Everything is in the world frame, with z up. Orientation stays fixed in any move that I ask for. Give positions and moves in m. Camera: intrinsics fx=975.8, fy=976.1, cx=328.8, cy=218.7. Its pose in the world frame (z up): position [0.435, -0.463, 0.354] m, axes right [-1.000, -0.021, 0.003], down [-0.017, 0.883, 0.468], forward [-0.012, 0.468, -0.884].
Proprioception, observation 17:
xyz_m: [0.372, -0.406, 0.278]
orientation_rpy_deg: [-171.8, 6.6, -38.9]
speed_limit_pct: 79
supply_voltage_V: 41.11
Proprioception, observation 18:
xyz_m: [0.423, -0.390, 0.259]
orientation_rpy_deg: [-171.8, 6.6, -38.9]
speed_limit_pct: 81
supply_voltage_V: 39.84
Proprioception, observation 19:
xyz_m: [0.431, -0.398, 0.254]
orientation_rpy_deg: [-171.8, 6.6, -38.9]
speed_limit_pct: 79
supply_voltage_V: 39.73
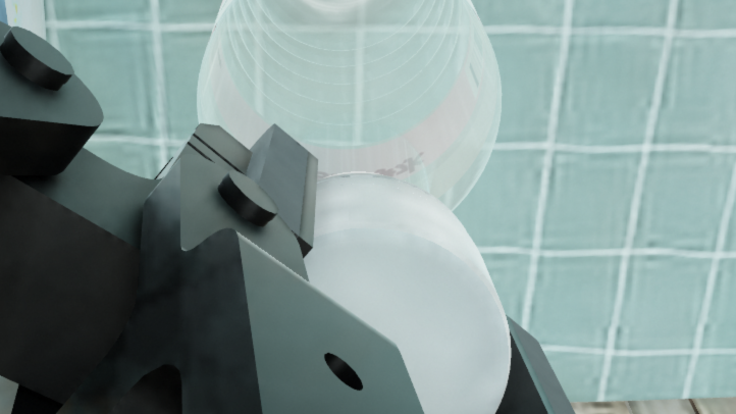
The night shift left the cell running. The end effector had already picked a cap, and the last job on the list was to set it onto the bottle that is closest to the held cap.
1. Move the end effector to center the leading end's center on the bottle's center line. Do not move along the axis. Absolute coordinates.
[0.430, -0.387, 0.254]
